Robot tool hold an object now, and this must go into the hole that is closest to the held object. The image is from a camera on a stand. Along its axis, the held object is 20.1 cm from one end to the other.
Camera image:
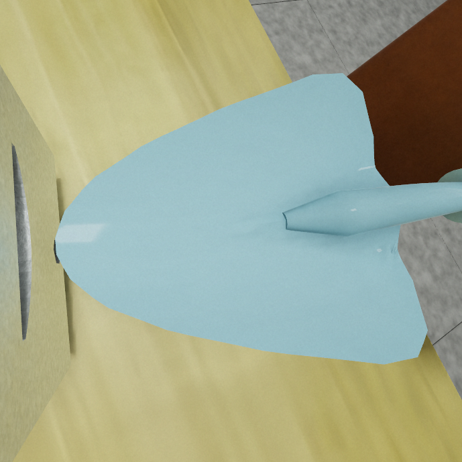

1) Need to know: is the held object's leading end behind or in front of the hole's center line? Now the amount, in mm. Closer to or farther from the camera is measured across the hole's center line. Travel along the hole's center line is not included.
1.7 mm behind
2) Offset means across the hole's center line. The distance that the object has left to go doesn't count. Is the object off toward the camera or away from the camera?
away from the camera
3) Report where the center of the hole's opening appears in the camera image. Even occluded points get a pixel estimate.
(24,239)
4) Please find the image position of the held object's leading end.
(56,246)
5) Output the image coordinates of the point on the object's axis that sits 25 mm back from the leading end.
(150,235)
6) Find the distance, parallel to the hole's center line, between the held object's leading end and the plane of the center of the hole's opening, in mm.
7.5 mm
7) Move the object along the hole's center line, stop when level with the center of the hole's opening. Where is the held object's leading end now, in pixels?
(27,250)
